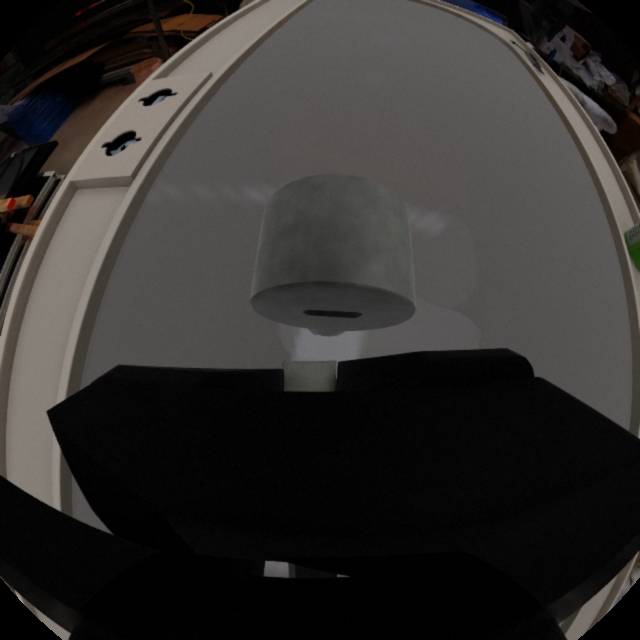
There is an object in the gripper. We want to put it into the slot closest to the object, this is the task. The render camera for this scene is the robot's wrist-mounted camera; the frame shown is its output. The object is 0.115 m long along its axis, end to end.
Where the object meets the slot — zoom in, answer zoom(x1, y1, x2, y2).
zoom(240, 240, 430, 430)
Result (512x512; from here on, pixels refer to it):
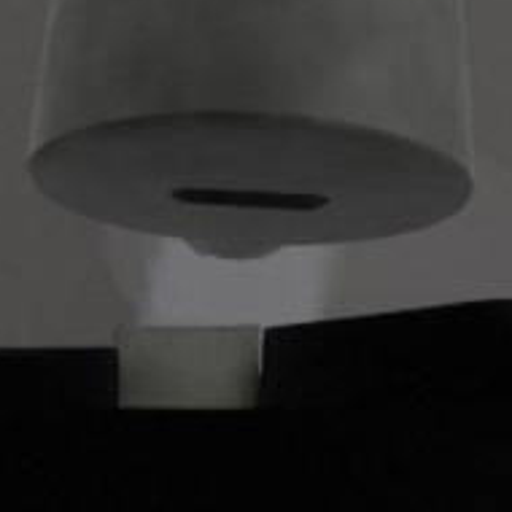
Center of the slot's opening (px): (249, 199)
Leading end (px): (187, 324)
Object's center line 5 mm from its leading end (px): (187, 355)
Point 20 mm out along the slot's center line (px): (243, 324)
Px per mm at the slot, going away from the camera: 1.7
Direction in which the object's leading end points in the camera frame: [-0.02, -0.89, 0.45]
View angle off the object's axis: 71.5°
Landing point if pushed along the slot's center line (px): (195, 195)
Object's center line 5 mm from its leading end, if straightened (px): (185, 356)
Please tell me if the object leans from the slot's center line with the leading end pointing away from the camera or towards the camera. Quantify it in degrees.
12.6° away
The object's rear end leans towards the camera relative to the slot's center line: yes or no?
Yes
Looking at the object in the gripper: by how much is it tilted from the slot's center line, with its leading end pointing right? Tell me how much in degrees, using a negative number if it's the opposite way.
-4.0
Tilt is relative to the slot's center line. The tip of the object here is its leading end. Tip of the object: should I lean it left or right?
Right.
